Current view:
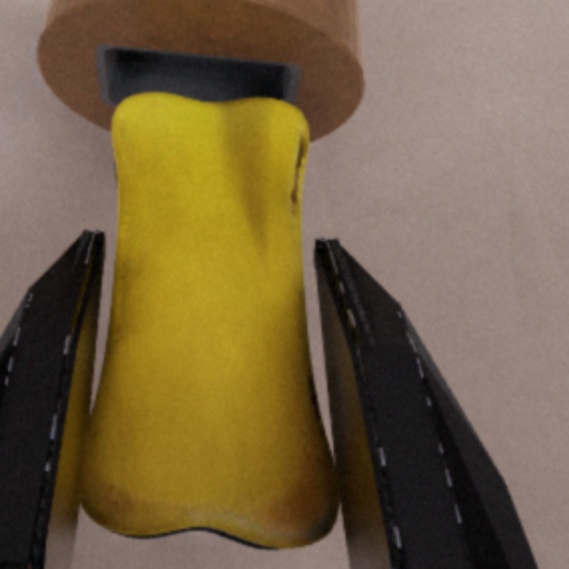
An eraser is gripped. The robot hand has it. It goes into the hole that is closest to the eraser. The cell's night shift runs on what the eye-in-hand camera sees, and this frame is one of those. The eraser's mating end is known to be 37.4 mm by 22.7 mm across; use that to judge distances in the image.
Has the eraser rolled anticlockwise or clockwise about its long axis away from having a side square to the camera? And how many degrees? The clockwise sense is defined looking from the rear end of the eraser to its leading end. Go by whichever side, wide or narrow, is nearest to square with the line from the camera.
clockwise, 2 degrees
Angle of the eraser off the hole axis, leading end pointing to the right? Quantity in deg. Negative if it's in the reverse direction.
-4
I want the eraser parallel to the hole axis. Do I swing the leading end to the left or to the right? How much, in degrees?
right, 4 degrees
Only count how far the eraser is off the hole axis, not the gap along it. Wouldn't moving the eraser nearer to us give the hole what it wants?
No
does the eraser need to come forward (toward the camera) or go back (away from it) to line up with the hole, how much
back, 3.4 mm
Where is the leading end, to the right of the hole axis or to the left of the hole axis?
right
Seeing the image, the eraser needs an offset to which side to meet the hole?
The left
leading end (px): [207, 114]
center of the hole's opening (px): [195, 86]
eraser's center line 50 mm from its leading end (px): [205, 408]
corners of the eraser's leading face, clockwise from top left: [126, 85], [293, 92], [279, 141], [131, 134]
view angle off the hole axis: 61 degrees
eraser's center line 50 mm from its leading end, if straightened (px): [181, 405]
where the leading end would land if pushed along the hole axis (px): [210, 80]
